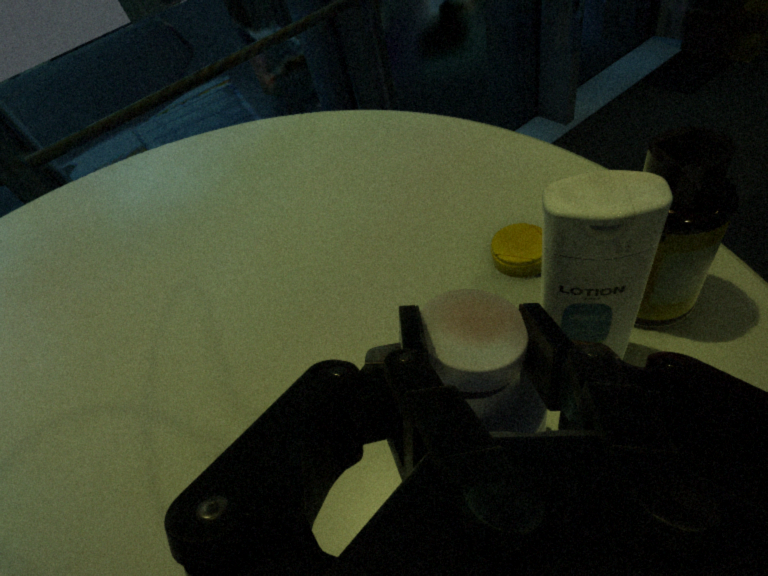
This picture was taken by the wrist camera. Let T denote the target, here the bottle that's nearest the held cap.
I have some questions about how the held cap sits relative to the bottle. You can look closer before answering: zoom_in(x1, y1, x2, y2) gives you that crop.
zoom_in(410, 250, 560, 400)
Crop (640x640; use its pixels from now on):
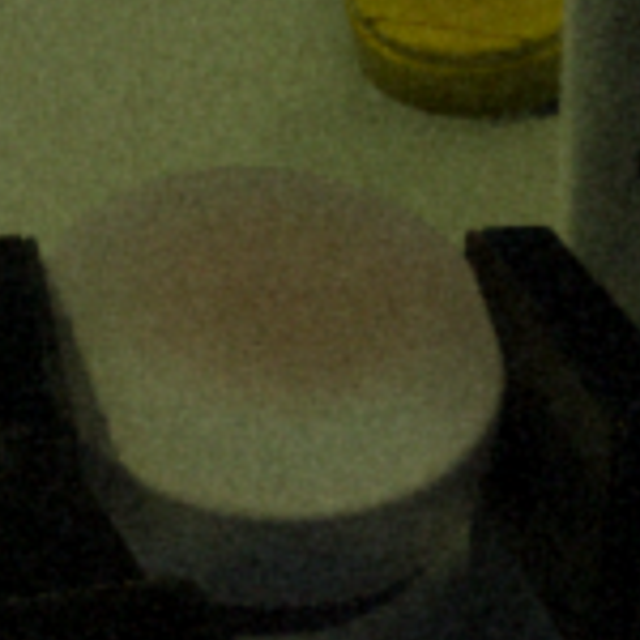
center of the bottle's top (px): [264, 459]
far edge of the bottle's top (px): [237, 305]
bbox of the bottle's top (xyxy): [71, 305, 462, 637]
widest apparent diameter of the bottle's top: 393 px
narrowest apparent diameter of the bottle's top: 331 px
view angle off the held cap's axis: 40 degrees
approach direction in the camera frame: [0.23, 0.65, 0.73]
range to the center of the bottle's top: 17.8 cm
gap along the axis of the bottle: 6.8 mm
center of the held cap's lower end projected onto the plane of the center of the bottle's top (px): [259, 459]
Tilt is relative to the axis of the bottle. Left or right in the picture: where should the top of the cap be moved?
Left
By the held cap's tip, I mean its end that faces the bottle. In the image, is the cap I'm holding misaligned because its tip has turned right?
No
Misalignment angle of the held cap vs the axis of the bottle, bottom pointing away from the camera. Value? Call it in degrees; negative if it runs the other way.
-6
